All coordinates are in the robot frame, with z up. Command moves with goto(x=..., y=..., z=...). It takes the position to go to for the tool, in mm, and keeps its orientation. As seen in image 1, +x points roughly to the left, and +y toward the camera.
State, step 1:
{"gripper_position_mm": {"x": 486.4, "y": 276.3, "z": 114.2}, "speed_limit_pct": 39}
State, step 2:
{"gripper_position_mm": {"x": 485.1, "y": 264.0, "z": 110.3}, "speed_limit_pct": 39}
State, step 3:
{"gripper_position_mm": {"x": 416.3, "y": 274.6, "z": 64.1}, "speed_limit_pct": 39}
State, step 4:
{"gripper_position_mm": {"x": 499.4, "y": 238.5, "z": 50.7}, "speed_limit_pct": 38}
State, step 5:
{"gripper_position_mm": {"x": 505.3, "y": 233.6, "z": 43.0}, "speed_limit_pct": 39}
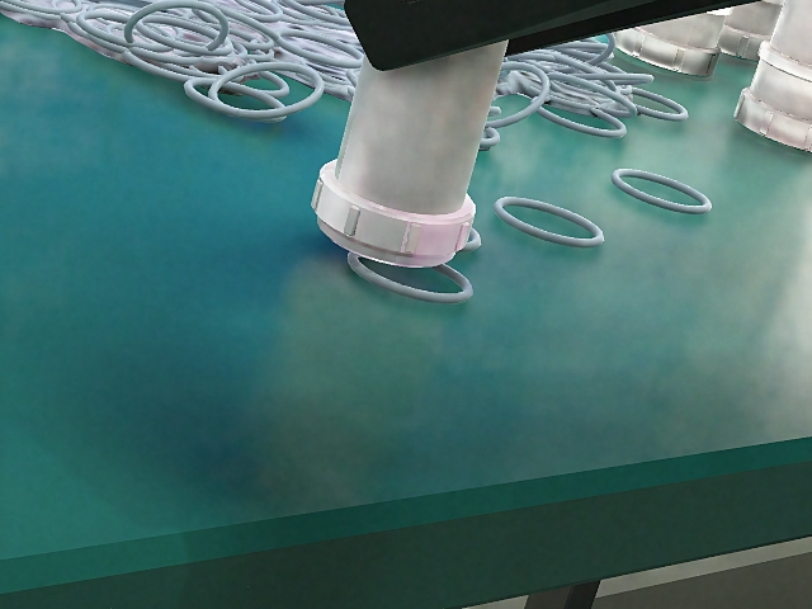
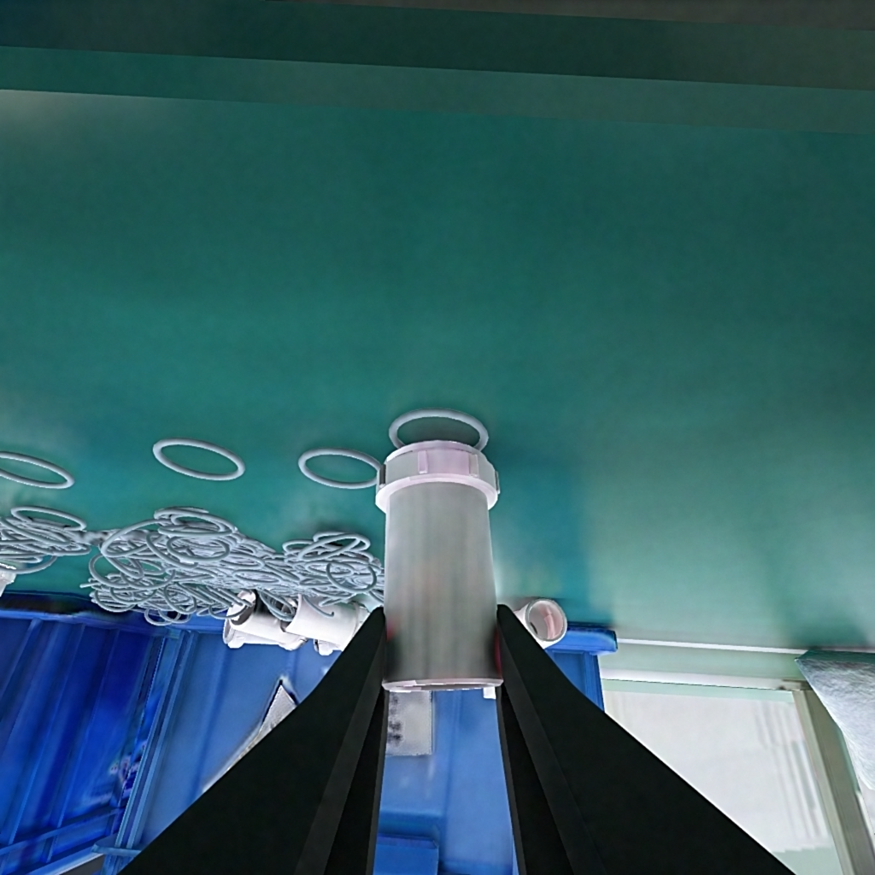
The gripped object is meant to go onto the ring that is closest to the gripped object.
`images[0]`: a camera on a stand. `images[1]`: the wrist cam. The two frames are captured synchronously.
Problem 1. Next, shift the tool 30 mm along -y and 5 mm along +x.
goto(x=510.3, y=203.6, z=43.0)

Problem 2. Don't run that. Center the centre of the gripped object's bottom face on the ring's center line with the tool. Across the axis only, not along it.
goto(x=499.7, y=239.7, z=43.0)
